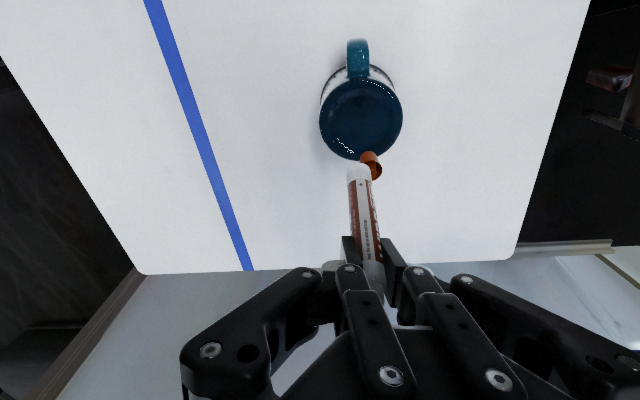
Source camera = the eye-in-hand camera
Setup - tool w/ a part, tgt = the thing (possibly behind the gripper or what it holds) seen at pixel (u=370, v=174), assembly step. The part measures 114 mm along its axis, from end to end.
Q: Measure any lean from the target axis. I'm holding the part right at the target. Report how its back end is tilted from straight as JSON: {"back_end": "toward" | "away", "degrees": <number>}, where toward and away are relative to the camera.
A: {"back_end": "away", "degrees": 13.2}
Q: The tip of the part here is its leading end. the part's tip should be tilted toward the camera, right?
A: no
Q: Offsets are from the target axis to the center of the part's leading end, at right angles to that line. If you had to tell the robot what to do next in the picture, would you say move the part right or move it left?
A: I'd say move it right.
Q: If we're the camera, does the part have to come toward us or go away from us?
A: away from us
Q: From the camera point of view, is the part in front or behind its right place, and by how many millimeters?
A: In front, 8.3 mm
